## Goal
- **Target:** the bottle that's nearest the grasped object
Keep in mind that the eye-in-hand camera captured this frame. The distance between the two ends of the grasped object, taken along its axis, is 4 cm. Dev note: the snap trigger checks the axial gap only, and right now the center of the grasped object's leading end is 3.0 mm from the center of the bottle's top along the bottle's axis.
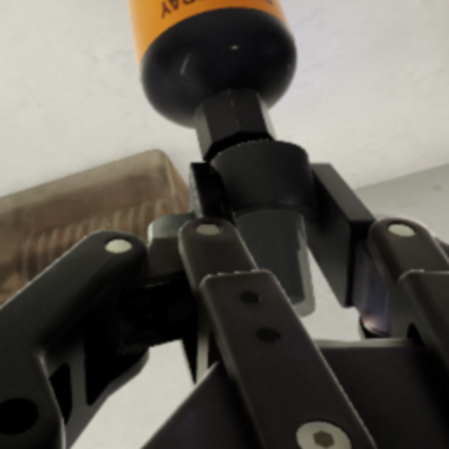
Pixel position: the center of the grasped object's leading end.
(258, 161)

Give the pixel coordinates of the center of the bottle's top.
(240, 152)

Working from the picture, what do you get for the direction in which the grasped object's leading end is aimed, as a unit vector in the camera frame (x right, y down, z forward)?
[-0.02, -0.87, 0.50]

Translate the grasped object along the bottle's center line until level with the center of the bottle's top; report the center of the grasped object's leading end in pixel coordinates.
(255, 151)

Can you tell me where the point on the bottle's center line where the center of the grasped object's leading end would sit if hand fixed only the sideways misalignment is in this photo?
(242, 161)

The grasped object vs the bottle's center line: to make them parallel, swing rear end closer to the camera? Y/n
Yes

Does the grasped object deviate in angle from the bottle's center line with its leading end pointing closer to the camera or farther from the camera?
Closer

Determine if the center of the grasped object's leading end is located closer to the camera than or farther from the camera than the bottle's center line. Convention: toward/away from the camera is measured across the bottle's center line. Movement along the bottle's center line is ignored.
Farther

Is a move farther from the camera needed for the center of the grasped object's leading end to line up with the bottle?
No

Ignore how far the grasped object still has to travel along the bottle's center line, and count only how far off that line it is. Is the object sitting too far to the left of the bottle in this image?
No

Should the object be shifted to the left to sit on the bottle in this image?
Yes

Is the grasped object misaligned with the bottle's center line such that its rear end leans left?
Yes

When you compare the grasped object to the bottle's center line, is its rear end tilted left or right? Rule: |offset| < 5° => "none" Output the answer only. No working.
Left

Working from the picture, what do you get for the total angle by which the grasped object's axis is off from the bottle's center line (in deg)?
8.4°
